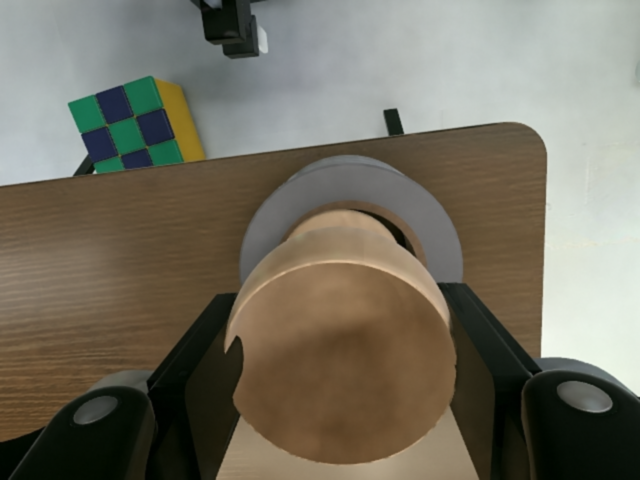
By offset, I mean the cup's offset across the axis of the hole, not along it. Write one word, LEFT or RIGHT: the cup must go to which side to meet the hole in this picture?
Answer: RIGHT
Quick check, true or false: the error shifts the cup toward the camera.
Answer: True
